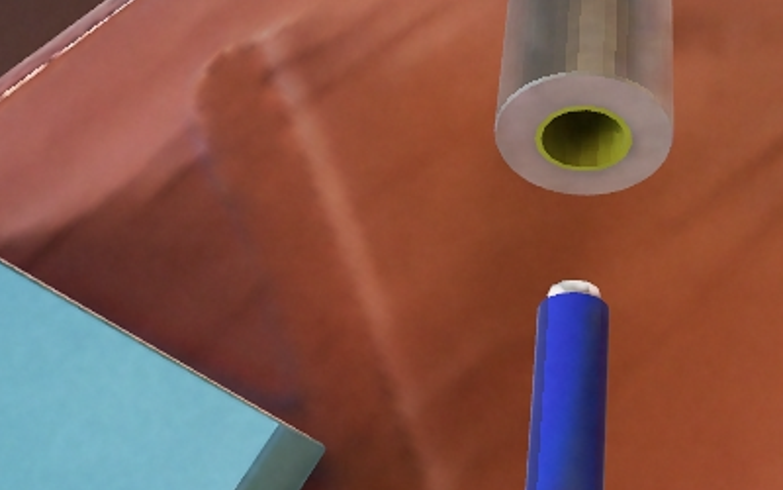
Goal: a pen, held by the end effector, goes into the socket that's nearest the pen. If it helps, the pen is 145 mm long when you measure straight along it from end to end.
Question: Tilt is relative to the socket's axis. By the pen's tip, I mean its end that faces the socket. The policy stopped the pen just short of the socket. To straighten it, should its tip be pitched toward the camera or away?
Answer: Its tip should be pitched away from the camera.

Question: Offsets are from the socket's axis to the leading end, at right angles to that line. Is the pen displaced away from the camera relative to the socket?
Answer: No

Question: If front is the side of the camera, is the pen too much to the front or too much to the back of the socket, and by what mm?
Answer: Too much to the front, 8 mm.
